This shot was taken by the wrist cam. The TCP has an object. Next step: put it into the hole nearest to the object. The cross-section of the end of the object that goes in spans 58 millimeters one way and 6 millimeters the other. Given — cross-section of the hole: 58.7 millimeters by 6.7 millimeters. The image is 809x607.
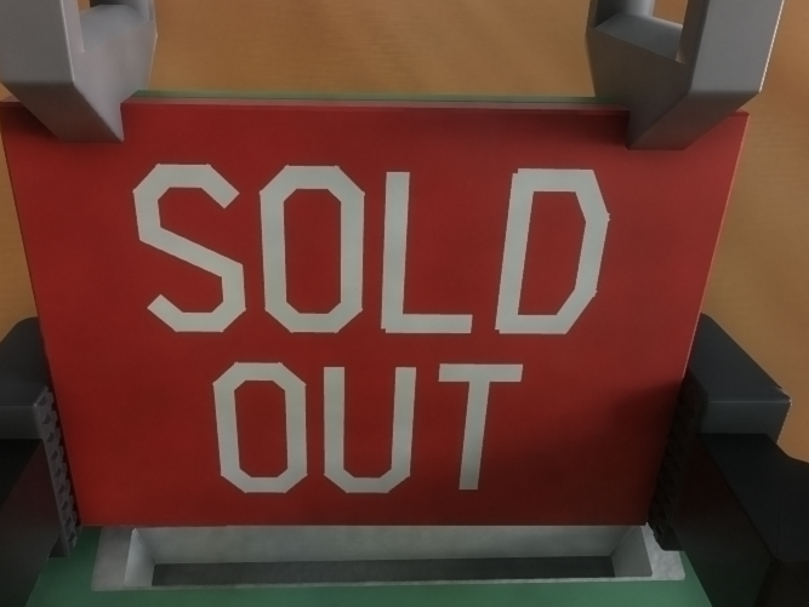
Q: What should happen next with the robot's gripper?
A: Tilt the object's rear end 26 degrees toward the camera, pivoting on its lower end. Shift the object 3.0 mm right and 1.4 mm toward the camera. Then guide it straight in.
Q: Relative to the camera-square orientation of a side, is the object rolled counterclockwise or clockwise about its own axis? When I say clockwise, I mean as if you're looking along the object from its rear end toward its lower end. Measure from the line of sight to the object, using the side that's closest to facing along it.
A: Counterclockwise
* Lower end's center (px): x=365, y=507
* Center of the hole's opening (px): x=389, y=552
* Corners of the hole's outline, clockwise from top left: x=132, y=528, x=639, y=519, x=653, y=576, x=123, y=586
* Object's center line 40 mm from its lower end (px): x=375, y=125
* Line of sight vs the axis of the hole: 20 degrees
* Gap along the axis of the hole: 8.4 mm
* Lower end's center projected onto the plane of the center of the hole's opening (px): x=363, y=537
